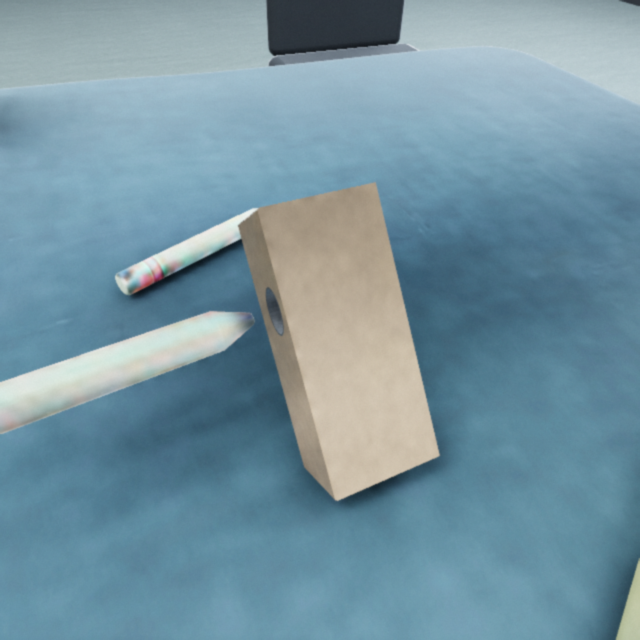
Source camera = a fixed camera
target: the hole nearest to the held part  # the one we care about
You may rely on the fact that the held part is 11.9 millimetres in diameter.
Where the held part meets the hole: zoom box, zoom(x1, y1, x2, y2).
zoom(70, 220, 300, 450)
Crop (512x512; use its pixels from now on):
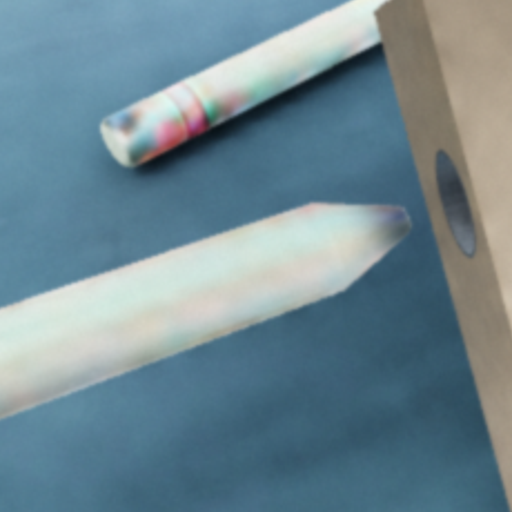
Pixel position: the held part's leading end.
(406, 218)
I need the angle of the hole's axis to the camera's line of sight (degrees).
77
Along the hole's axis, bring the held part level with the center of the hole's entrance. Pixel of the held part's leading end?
(451, 205)
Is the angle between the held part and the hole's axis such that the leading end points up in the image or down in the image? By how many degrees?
3° up
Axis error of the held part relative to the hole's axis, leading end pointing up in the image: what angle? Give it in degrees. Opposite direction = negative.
3
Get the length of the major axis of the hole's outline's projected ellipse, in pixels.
103
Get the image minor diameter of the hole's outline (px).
24
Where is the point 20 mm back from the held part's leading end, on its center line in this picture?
(261, 270)
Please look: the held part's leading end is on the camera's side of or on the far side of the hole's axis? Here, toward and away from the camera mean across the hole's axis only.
Far side
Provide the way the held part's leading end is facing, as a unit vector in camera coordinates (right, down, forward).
[0.86, -0.33, 0.38]
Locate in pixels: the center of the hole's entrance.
(455, 204)
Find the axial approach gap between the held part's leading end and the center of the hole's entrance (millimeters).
6.4
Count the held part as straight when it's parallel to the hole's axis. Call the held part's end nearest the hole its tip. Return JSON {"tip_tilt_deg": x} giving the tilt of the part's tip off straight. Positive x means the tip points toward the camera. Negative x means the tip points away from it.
{"tip_tilt_deg": -4}
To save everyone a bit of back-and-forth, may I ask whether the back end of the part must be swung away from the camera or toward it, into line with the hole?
Away
